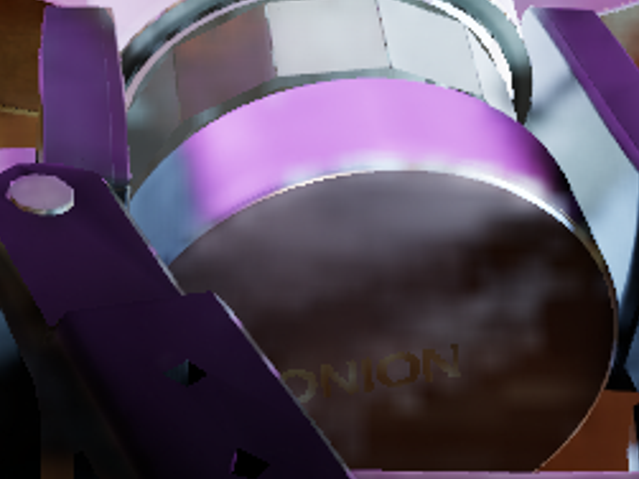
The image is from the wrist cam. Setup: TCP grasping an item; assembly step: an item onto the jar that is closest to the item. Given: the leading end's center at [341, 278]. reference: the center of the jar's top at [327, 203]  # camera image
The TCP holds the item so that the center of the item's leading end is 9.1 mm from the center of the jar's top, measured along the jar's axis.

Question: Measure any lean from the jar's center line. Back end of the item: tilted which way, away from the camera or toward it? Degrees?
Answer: Toward the camera, 14.4°
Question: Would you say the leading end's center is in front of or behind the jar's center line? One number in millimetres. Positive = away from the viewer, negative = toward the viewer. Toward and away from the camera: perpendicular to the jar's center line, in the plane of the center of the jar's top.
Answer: -0.3
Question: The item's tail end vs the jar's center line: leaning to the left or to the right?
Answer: right
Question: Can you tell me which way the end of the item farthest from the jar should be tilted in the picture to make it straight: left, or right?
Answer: Left
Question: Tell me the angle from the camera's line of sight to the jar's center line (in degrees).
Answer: 52.2
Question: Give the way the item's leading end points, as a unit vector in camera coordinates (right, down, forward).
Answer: [-0.03, -0.61, 0.79]
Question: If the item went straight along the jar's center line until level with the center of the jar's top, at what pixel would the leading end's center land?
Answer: [327, 201]
